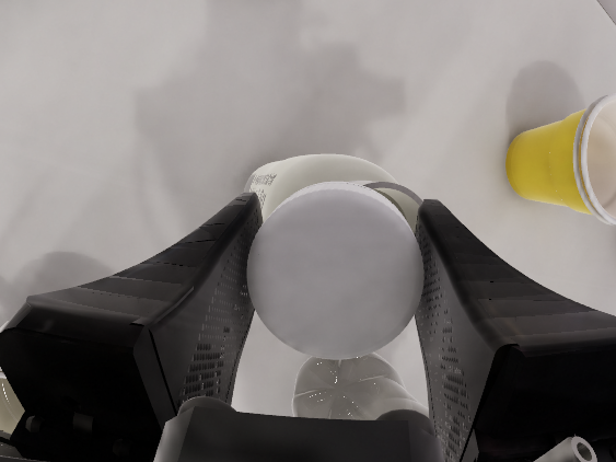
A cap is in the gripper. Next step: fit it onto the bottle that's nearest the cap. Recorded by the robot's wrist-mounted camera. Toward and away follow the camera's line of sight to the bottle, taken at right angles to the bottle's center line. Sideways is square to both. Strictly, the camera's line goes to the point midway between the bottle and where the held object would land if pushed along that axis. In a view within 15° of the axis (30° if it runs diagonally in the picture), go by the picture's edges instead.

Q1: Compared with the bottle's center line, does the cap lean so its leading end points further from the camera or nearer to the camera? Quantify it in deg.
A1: 14.8° further

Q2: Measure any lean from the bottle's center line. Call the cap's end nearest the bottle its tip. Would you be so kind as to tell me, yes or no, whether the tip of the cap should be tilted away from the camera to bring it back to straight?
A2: No

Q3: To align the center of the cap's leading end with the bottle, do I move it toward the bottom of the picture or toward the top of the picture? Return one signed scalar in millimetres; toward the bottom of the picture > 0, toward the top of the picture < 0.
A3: -9

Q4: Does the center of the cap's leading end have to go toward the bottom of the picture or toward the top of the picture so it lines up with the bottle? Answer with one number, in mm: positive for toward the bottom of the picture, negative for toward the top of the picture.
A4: -9

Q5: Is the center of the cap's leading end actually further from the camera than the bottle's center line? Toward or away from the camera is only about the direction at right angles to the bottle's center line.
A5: no

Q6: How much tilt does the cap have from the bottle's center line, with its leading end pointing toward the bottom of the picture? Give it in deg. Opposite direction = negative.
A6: -11.2

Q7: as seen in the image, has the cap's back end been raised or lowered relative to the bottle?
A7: it's been lowered.
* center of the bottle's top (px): (382, 243)
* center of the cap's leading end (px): (337, 260)
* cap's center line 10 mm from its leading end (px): (335, 270)
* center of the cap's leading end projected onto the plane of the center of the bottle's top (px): (327, 255)
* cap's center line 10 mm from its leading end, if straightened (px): (349, 267)
